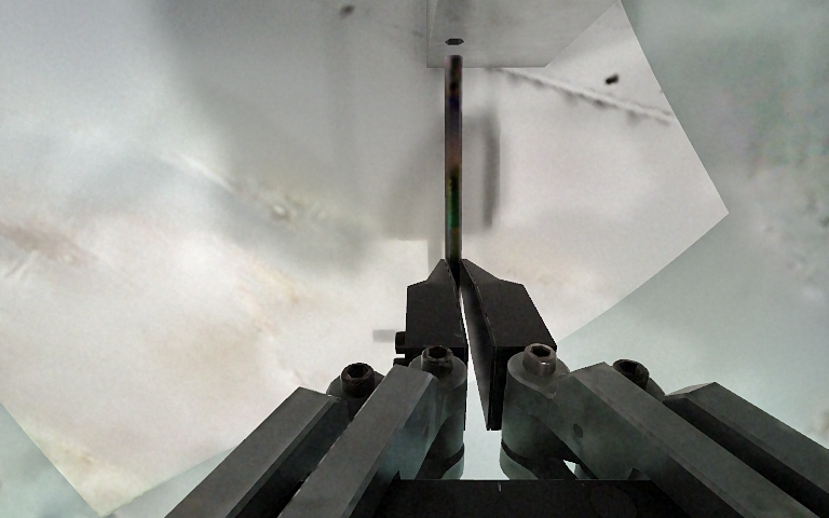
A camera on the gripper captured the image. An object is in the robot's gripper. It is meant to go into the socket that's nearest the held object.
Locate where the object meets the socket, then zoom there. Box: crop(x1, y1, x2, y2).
crop(340, 10, 530, 200)
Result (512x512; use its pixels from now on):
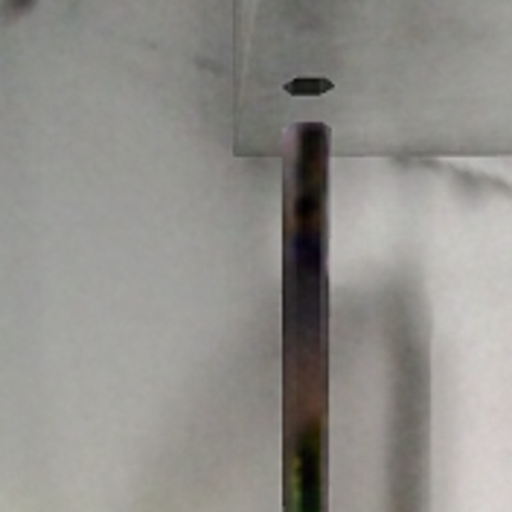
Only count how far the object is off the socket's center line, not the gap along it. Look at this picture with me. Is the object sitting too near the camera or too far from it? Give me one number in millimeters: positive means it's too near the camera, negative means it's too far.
+3.0 mm
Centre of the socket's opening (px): (308, 86)
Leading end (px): (305, 127)
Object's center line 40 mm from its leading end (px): (305, 497)
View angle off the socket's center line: 71°
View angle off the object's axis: 75°
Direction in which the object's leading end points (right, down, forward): [-0.02, -0.98, -0.19]
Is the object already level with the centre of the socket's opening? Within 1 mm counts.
No
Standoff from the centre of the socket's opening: 5.2 mm
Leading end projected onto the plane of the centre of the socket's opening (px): (306, 76)
